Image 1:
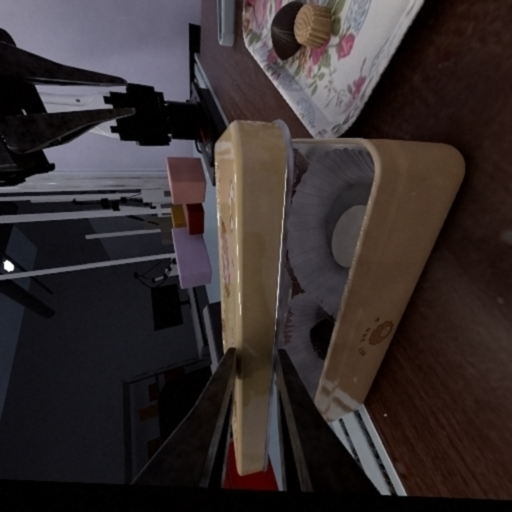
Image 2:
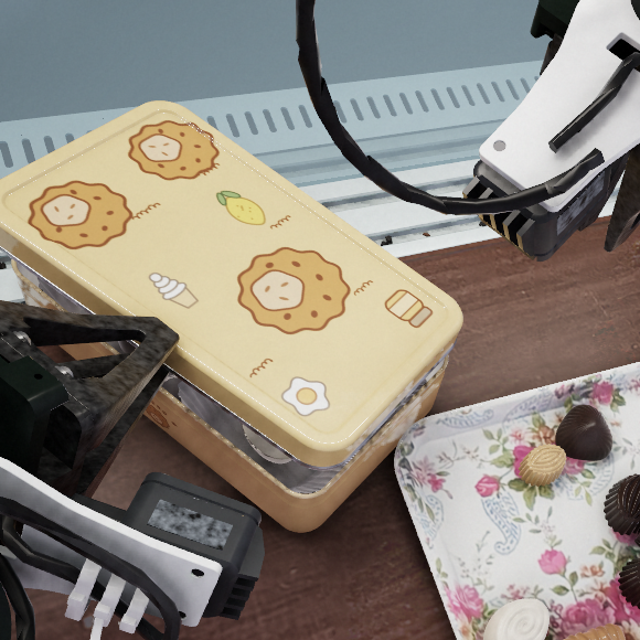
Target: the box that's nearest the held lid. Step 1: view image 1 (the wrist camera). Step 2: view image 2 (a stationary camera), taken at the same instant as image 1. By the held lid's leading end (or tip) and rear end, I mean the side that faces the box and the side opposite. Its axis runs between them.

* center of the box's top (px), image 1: (277, 287)
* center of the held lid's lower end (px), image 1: (249, 295)
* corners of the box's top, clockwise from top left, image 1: (252, 138), (391, 136), (304, 444), (247, 329)
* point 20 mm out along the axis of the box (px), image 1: (252, 293)
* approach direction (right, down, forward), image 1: [0.92, -0.14, 0.36]
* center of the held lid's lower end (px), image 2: (237, 283)
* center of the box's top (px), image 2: (240, 309)
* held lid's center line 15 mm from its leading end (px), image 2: (240, 262)
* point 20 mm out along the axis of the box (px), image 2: (239, 286)
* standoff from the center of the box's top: 21.5 mm
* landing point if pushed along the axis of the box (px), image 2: (238, 307)
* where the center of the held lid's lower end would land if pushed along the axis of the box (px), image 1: (277, 289)
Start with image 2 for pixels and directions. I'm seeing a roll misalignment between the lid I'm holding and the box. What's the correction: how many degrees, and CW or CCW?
3.5° CW
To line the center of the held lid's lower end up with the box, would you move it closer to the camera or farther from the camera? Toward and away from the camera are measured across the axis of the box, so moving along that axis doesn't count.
closer
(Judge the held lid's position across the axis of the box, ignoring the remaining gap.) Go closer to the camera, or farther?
Closer.
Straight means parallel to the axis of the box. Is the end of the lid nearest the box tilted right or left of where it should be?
left
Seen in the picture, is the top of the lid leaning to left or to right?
right
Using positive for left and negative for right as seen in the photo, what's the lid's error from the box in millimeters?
+1.0 mm
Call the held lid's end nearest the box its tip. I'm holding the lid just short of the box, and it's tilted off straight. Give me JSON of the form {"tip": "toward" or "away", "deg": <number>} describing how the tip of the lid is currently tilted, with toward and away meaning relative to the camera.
{"tip": "toward", "deg": 7.1}
